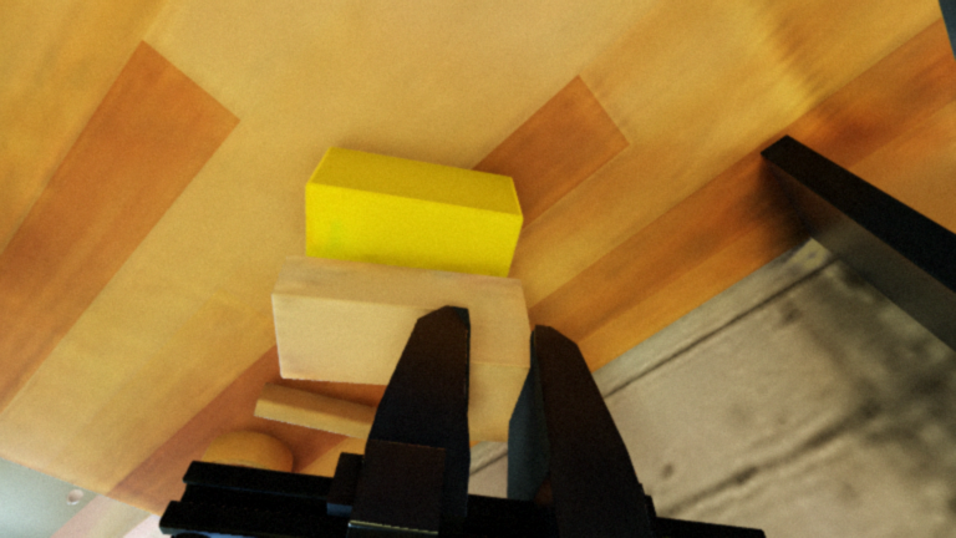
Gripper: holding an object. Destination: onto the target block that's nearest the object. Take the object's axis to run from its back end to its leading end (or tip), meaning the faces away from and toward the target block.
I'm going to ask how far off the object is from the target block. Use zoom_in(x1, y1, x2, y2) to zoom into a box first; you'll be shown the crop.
zoom_in(200, 60, 570, 430)
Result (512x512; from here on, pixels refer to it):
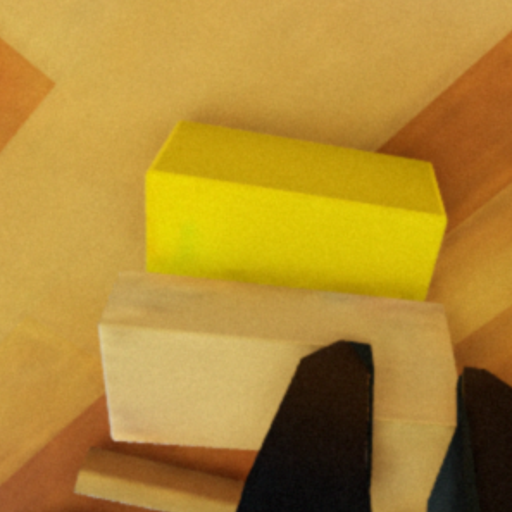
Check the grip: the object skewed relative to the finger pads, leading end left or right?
Left
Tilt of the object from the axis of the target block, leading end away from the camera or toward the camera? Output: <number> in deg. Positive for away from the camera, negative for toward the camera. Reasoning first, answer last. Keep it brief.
If it were straight, the object would be seen about 39° from end-on
It's seen about 44° from end-on
Its back end leans 44 - 39 = 5° away from the camera, so its leading end points toward the camera
=> -5
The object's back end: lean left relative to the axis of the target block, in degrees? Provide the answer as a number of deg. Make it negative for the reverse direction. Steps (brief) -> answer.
Leading end at [282, 343]
10 mm back along its center line: [278, 382]
If it were straight, that would be at [277, 379]
The difference has a component of 1.1 px right
At about 5.64 px/mm, that's 1.1 / 5.64 = 0.2 mm
Its back end leans asin(0.2 / 10) = 1° that way, so its leading end points left
=> -1
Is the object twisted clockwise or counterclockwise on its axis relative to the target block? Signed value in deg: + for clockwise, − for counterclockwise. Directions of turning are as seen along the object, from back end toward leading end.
-1
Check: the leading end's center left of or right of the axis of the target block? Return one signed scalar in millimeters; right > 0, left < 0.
-0.1
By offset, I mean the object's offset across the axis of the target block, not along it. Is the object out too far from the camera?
Yes
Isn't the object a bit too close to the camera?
No
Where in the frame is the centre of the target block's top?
[293, 257]
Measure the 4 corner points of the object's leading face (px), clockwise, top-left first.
[120, 267], [444, 302], [412, 405], [130, 382]
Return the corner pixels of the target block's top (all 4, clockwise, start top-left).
[143, 169], [450, 218], [418, 330], [143, 295]
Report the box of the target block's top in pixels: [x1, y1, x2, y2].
[143, 169, 450, 330]
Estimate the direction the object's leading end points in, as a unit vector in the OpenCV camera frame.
[-0.05, -0.63, 0.78]
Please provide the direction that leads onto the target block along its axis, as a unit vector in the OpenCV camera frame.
[-0.05, -0.56, 0.83]
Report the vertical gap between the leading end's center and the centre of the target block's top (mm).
18.4
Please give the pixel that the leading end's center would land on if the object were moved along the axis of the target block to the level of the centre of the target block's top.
[288, 290]
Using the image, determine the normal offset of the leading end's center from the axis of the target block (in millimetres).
8.3
